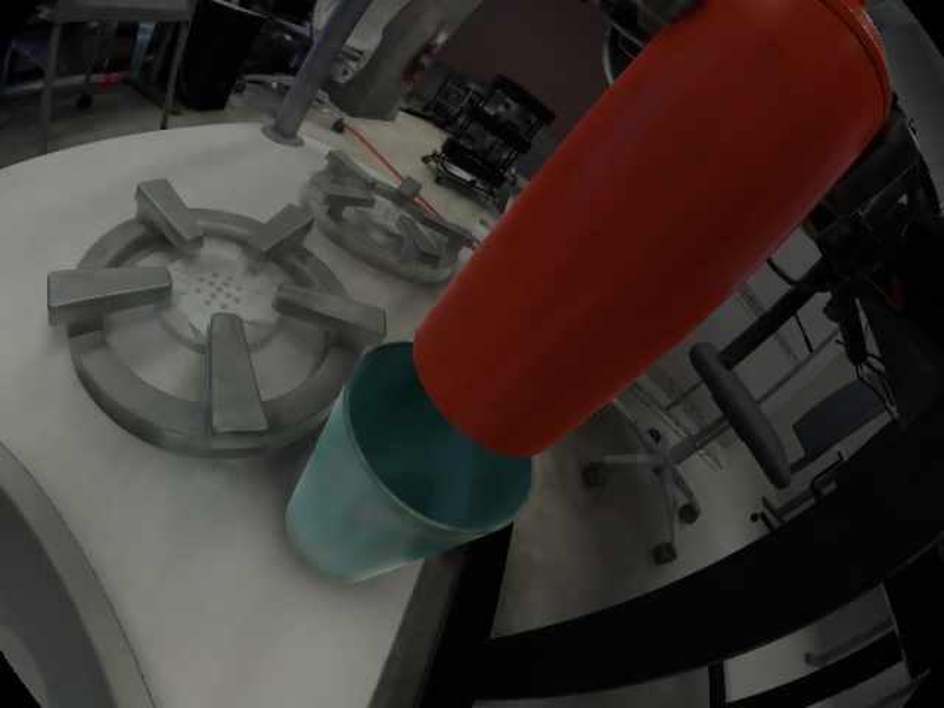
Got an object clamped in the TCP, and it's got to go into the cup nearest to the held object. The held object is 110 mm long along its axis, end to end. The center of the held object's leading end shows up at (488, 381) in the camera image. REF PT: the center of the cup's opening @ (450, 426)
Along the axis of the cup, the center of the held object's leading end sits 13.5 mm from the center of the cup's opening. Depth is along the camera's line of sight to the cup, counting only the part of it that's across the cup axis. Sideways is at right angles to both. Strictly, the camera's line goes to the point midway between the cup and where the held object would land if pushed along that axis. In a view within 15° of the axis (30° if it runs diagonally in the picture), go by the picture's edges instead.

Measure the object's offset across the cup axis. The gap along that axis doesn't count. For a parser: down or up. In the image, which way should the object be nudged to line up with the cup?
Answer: down

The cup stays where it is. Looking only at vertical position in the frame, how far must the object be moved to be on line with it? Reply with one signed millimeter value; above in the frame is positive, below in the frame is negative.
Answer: -1.2 mm

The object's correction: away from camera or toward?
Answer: Toward the camera.

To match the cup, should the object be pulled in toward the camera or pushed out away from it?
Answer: Pulled in
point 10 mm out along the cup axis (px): (478, 399)
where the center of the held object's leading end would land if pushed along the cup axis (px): (450, 419)
